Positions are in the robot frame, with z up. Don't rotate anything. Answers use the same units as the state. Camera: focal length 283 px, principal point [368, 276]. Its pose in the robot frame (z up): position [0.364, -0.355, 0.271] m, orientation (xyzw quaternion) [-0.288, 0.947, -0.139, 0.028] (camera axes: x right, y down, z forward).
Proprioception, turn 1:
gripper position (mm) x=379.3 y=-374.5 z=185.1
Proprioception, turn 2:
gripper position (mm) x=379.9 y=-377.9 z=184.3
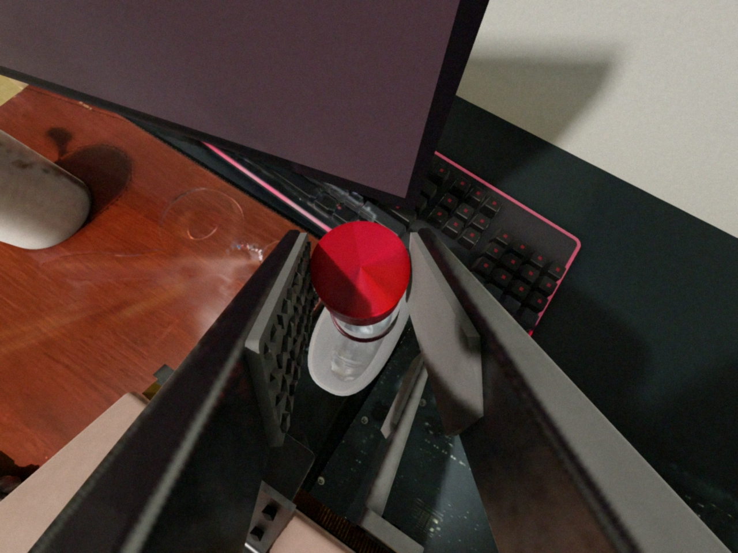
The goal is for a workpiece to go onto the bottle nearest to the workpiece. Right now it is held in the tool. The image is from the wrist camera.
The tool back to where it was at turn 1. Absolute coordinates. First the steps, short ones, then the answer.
Now at x=379.9 y=-377.9 z=184.3
Move by x=-0.6 y=3.4 z=0.8
x: 379.9 - 0.6 = 379.3
y: -377.9 + 3.4 = -374.5
z: 184.3 + 0.8 = 185.1
Answer: x=379.3 y=-374.5 z=185.1
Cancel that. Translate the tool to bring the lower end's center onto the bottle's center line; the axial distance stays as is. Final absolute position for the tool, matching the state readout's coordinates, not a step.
x=375.7 y=-374.5 z=184.3
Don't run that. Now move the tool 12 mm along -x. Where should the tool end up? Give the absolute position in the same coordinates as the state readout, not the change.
x=367.9 y=-377.9 z=184.3
